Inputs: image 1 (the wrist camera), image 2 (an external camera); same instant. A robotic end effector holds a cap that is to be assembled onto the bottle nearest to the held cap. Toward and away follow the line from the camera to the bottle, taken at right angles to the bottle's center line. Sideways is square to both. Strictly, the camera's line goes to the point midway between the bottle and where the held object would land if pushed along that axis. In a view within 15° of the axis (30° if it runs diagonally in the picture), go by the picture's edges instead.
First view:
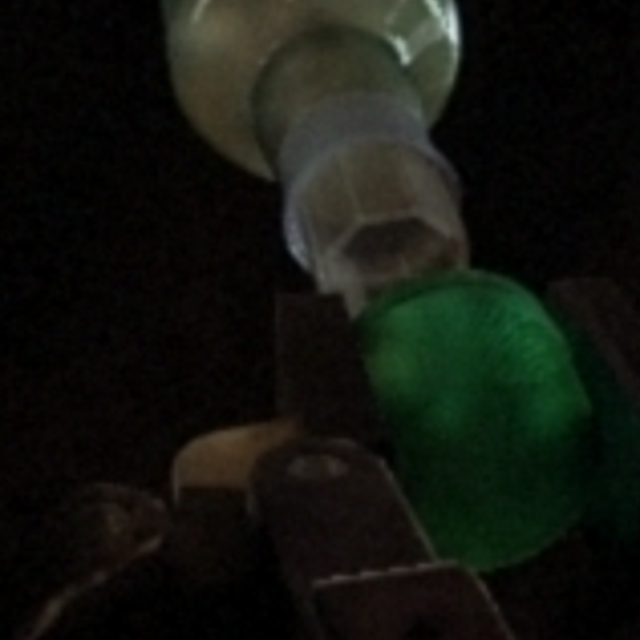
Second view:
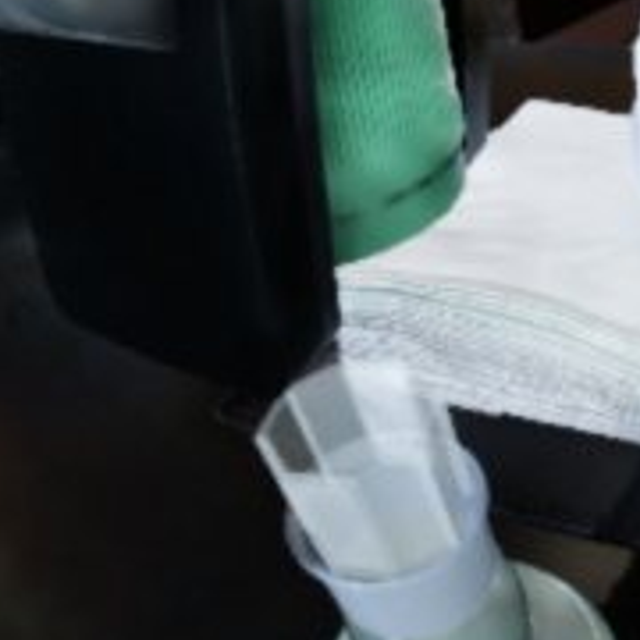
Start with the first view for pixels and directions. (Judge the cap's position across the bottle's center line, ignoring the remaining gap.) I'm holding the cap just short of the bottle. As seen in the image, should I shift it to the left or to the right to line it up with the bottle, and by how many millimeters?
To the left, 2.2 mm

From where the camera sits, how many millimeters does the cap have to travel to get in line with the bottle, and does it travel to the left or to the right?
2.2 mm, to the left

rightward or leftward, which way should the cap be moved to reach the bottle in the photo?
leftward

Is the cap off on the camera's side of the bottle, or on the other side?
the camera's side

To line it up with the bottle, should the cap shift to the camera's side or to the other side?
the other side

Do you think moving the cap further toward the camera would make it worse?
Yes

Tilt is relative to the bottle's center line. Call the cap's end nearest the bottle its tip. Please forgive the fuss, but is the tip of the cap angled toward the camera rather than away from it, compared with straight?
No
